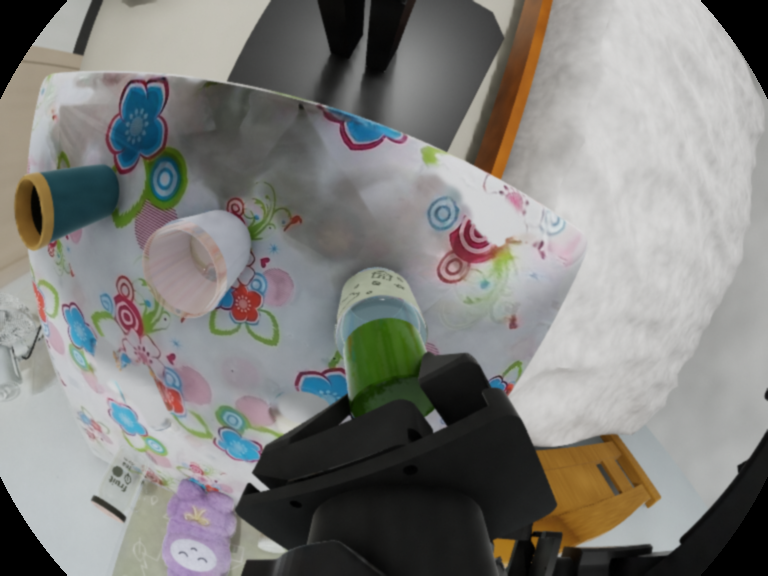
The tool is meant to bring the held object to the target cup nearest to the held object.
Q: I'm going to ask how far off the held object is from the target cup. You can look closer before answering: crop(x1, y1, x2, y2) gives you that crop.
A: crop(260, 270, 460, 470)
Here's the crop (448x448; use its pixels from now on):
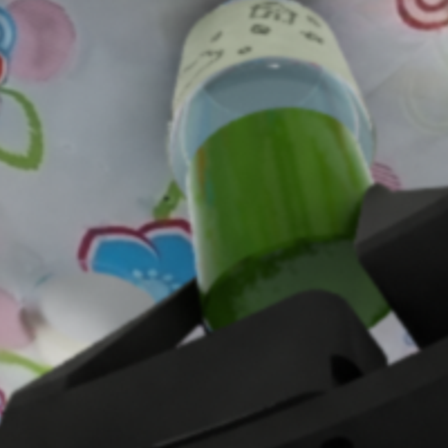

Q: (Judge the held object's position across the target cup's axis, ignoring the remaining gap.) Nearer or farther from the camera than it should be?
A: nearer

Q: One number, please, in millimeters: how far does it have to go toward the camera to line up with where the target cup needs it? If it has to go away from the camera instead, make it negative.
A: -3.7 mm

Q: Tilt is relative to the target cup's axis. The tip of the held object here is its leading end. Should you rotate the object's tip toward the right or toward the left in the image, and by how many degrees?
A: Toward the right, 4°

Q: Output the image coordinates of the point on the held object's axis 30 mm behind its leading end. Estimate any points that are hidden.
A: [295, 256]

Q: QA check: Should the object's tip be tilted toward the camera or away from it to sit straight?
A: The tip should be tilted 10° away from the camera.

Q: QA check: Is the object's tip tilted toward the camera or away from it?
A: The tip is tilted 10° toward the camera.

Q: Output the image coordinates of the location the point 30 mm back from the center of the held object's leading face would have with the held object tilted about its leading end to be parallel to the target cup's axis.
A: [285, 244]

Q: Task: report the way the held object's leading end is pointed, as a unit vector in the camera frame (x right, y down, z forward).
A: [-0.17, -0.54, 0.82]

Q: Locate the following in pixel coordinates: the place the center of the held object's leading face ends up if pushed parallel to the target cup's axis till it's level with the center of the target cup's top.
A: [271, 147]

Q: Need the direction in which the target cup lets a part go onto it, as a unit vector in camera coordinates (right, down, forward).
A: [-0.08, -0.40, 0.91]

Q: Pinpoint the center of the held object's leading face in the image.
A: [275, 177]

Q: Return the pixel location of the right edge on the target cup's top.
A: [372, 143]

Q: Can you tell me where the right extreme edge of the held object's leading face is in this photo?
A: [361, 159]

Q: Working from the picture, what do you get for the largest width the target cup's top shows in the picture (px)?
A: 199 px

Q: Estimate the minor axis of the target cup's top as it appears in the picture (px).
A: 165 px

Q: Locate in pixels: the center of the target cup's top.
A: [273, 157]
